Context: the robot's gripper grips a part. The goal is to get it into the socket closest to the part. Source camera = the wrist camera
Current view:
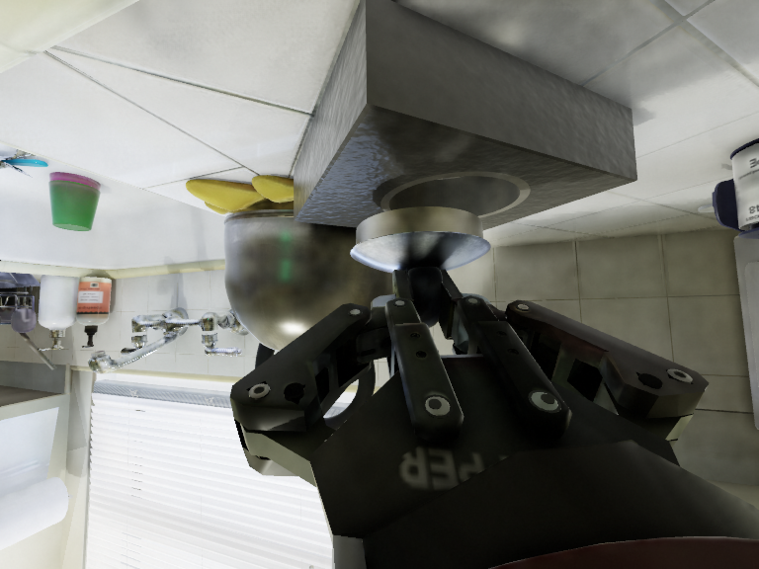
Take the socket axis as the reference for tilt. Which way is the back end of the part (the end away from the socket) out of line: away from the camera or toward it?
Toward it

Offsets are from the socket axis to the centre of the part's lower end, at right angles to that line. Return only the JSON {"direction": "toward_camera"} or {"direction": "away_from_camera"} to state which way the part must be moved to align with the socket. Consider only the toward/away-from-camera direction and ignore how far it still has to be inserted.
{"direction": "away_from_camera"}

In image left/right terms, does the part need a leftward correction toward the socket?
No

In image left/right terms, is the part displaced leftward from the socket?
Yes

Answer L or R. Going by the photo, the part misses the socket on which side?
L
